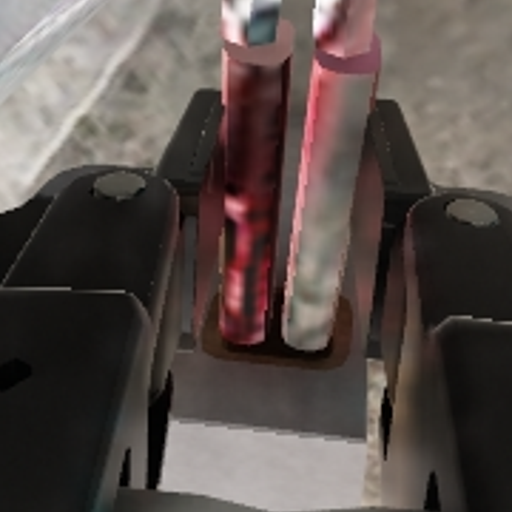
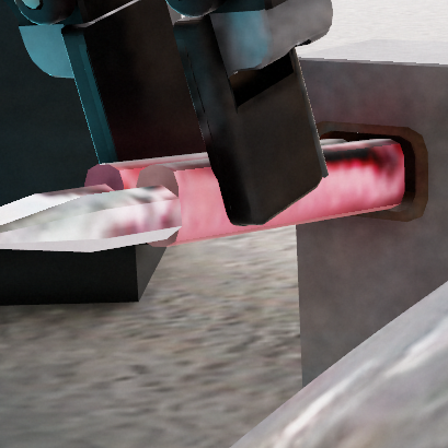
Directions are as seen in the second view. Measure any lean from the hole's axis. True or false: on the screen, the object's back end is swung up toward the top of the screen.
True
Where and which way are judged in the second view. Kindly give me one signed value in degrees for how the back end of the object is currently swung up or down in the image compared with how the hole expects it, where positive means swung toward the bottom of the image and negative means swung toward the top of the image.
-6°
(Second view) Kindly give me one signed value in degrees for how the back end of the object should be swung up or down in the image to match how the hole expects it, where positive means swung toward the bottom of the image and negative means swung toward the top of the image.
+6°
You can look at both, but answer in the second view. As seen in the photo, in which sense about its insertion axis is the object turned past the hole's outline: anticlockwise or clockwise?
anticlockwise
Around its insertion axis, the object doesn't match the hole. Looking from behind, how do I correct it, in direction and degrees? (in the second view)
Clockwise by 4°
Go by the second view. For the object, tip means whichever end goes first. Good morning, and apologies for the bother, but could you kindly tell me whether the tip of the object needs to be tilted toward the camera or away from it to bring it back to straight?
Away
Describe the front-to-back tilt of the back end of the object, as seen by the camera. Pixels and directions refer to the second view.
Leaning away from the camera
